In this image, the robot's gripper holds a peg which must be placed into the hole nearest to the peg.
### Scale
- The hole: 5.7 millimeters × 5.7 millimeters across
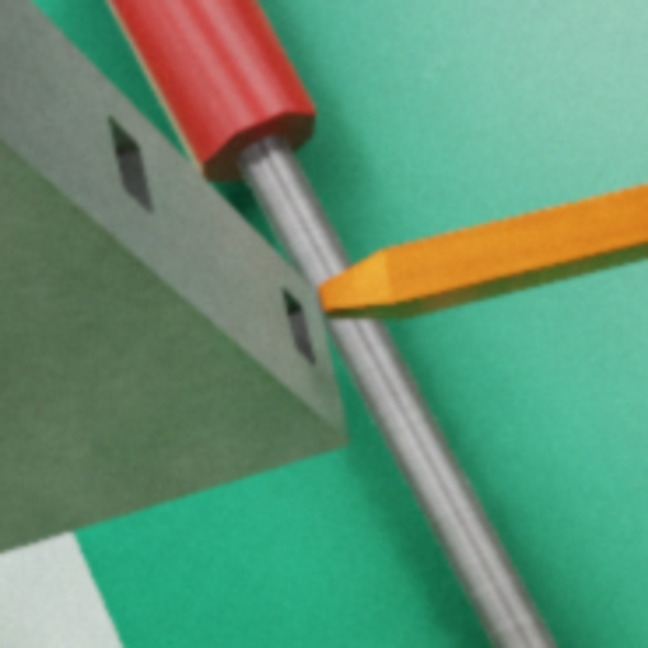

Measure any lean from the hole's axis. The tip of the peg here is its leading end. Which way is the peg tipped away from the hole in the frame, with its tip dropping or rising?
rising
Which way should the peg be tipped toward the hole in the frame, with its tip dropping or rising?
dropping
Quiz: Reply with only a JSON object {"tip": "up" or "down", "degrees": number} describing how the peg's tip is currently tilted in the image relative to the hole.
{"tip": "up", "degrees": 4}
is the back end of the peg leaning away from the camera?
yes
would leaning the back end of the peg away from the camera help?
no
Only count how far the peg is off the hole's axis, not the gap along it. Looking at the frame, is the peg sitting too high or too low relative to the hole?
Too high
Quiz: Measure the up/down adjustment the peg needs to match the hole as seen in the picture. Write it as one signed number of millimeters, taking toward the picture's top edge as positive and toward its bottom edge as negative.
-1 mm
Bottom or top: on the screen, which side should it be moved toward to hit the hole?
bottom
